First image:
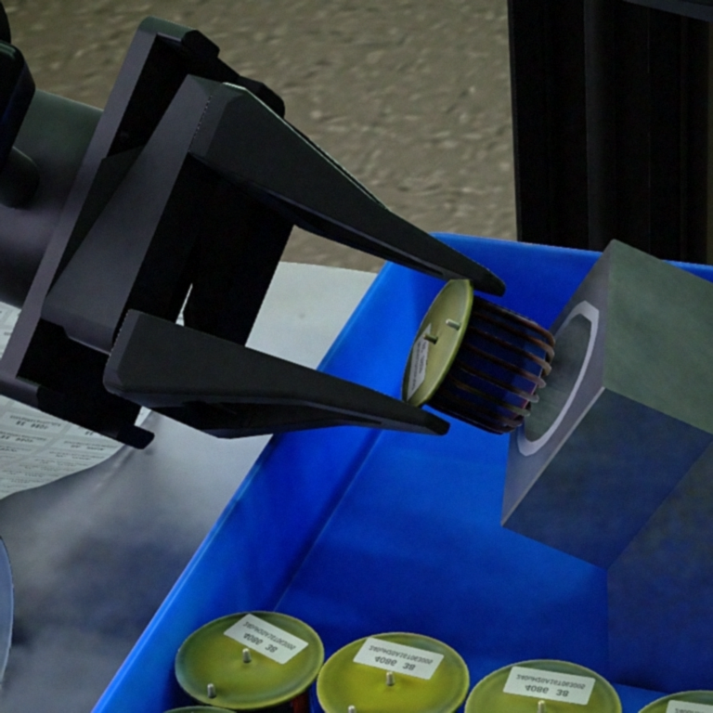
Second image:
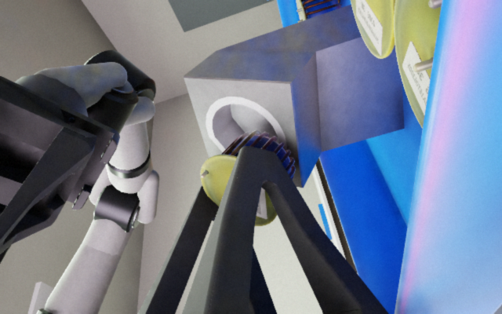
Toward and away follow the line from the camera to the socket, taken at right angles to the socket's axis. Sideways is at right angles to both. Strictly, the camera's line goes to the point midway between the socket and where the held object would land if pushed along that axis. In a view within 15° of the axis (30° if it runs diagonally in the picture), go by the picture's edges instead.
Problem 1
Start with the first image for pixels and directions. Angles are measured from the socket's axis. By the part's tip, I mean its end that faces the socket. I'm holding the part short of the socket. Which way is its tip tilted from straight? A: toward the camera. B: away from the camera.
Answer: B
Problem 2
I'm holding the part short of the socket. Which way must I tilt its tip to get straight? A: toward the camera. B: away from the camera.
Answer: A
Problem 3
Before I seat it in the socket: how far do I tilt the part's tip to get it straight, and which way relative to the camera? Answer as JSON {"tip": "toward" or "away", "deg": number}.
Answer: {"tip": "toward", "deg": 3}
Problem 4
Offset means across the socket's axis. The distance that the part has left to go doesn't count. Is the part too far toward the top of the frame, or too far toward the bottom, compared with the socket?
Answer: Too far toward the bottom
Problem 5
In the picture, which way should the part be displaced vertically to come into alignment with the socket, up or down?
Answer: Up
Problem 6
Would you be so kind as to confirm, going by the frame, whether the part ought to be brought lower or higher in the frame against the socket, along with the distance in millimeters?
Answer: Higher, 4.1 mm
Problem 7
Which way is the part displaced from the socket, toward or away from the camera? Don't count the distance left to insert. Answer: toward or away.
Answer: away
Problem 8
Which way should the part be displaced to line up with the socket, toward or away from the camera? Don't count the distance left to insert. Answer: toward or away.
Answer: toward
